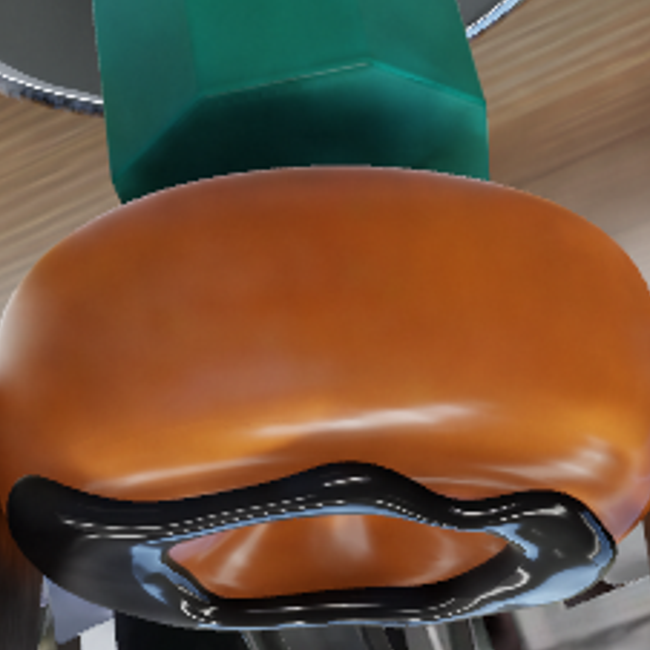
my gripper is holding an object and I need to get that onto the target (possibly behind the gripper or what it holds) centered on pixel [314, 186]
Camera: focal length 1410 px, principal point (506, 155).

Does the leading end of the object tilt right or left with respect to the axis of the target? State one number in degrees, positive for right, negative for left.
8
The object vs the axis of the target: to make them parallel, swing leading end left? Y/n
Yes
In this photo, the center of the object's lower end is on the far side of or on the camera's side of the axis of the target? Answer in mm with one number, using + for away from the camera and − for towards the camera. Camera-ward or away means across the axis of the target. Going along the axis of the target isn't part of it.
0.2
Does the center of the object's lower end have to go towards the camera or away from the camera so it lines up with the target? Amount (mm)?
Towards, 0.2 mm
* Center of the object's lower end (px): (333, 295)
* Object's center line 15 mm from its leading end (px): (338, 441)
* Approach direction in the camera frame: [-0.24, -0.82, 0.53]
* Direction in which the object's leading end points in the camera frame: [-0.10, -0.84, 0.53]
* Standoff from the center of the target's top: 12.7 mm
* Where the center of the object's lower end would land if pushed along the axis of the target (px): (312, 188)
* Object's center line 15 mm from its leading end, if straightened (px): (361, 436)
